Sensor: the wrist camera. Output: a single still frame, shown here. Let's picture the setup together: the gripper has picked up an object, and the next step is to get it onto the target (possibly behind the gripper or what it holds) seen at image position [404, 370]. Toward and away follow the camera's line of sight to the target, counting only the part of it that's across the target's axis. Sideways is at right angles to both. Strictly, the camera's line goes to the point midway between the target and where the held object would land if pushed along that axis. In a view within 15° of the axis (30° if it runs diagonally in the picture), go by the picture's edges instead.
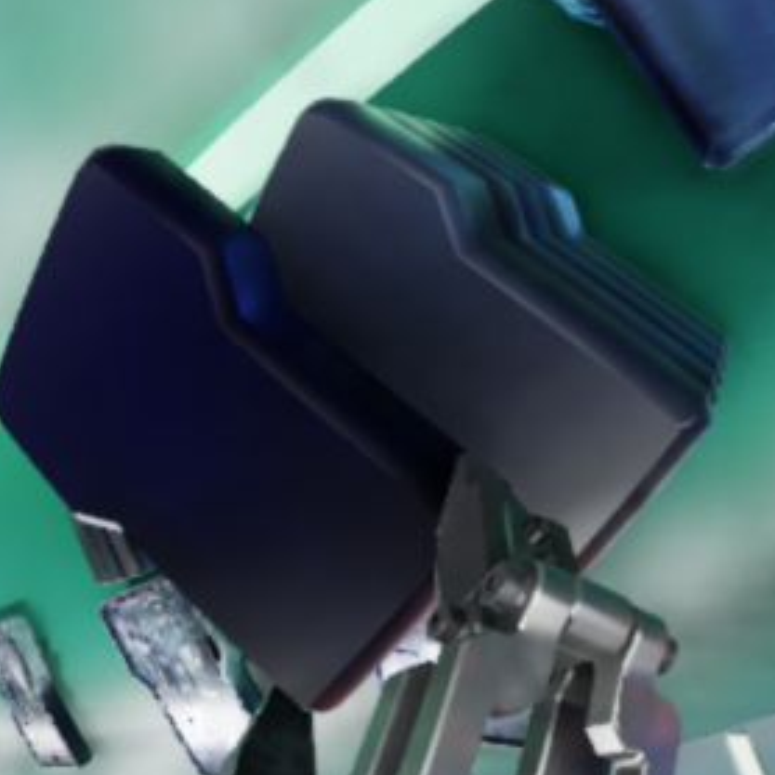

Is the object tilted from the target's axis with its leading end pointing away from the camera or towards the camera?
away

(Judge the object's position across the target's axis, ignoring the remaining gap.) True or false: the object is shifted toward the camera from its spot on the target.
False

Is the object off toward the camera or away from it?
away

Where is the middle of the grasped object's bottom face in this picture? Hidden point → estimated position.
[229, 427]

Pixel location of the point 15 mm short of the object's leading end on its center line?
[194, 439]

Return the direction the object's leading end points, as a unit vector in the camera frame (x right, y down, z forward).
[0.45, -0.02, 0.89]

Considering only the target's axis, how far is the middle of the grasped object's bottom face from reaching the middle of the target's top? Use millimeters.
26.1 mm

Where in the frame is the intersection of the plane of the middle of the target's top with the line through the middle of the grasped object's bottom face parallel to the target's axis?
[286, 407]

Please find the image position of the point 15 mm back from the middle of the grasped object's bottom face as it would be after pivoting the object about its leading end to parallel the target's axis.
[191, 440]
